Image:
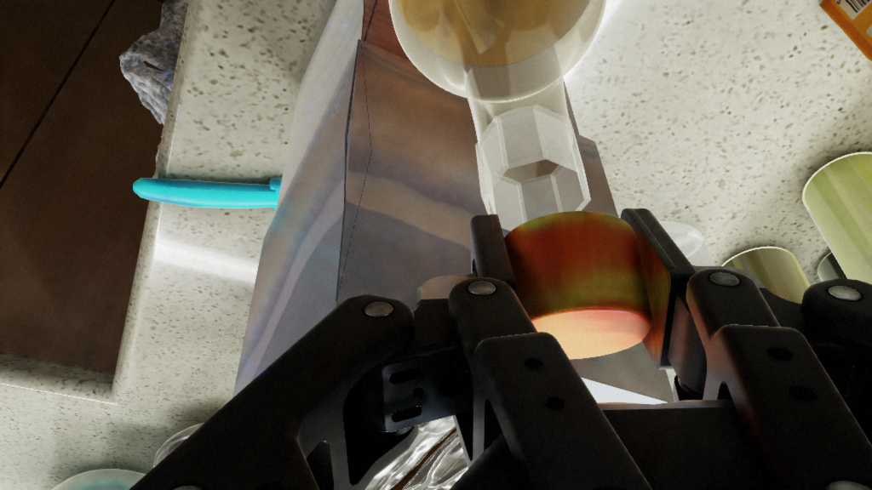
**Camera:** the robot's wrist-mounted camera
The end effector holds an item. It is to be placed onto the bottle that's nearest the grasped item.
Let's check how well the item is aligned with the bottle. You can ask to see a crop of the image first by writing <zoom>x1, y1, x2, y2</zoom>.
<zoom>380, 40, 700, 360</zoom>
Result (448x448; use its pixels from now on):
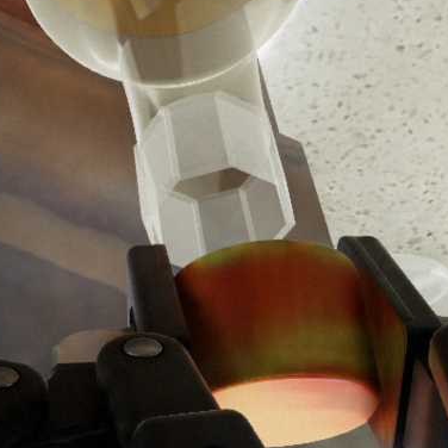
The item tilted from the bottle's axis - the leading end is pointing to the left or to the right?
right
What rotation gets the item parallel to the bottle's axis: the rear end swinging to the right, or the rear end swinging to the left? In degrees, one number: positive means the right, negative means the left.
4
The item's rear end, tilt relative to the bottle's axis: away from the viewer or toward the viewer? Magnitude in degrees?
16 degrees away
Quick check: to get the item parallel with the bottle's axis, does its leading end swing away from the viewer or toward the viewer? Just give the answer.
away
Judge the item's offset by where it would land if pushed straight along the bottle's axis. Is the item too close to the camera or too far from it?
Too far
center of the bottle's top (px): (218, 220)
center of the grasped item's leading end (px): (260, 284)
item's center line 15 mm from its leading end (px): (271, 369)
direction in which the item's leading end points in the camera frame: [-0.03, -0.89, 0.46]
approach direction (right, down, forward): [-0.03, -0.72, 0.70]
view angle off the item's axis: 63 degrees
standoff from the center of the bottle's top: 0.0095 m
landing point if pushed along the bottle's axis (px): (251, 244)
